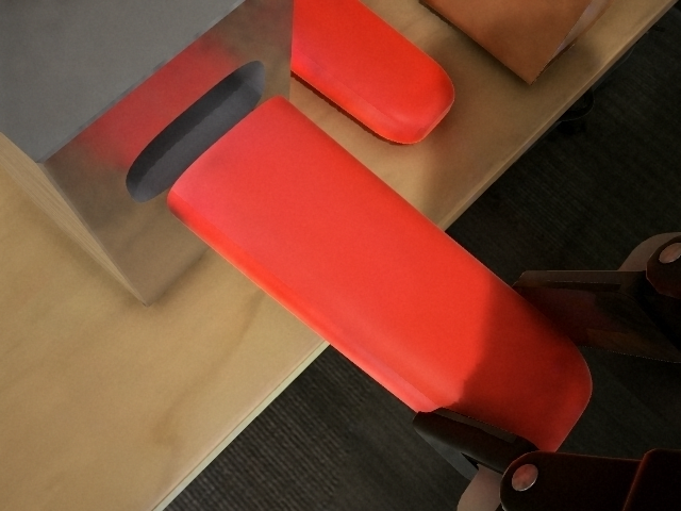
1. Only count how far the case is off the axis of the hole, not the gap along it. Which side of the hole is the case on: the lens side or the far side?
the far side
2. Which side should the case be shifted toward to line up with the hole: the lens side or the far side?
the lens side
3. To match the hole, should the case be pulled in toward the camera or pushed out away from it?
Pulled in
